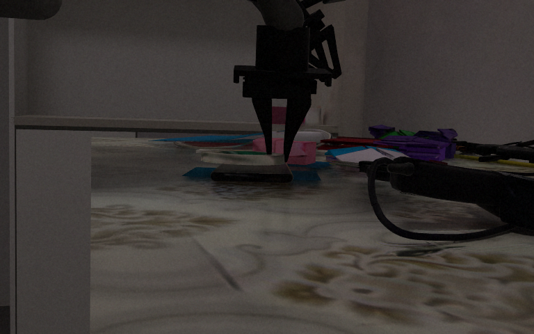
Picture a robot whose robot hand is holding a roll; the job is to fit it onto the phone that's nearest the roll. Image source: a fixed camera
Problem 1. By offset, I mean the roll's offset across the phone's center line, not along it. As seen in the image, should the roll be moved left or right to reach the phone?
Right
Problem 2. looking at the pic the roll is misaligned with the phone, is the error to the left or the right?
to the left
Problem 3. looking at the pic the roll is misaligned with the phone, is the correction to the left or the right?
to the right
